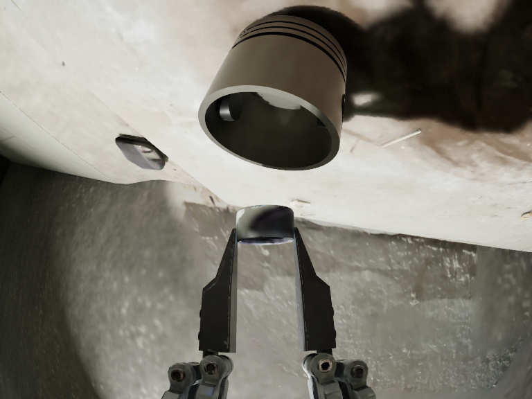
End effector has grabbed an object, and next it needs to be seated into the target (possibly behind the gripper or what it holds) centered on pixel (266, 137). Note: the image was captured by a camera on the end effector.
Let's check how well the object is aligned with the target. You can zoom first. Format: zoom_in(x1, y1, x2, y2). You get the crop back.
zoom_in(120, 10, 410, 300)
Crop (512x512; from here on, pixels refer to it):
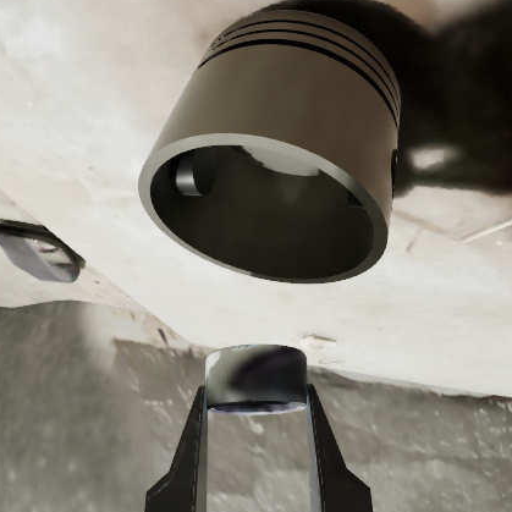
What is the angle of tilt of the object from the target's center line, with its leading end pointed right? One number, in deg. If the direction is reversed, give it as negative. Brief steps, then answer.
Leading end at (256, 356)
10 mm back along its center line: (257, 390)
If it were straight, that would be at (248, 389)
The difference has a component of 9.1 px right
At about 3.44 px/mm, that's 9.1 / 3.44 = 2.6 mm
Its rear end leans asin(2.6 / 10) = 15° that way, so its leading end points left
Answer: -15
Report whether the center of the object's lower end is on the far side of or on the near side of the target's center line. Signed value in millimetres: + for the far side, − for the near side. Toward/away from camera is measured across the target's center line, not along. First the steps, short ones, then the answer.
Leading end at (256, 356), target at (258, 225)
Gap along the axis ≈ 23.1 mm
Pushed straight in, it lands at (274, 286)
Its miss has a component of 54.8 px to the far side
Scale that way ≈ 1.63 px/mm
Offset = 54.8 / 1.63 = 33.6 mm
Answer: 33.6
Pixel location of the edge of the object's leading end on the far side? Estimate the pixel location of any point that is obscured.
(252, 367)
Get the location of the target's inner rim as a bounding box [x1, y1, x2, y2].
[149, 144, 374, 279]
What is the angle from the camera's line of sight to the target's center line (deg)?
59
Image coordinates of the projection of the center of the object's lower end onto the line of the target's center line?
(233, 312)
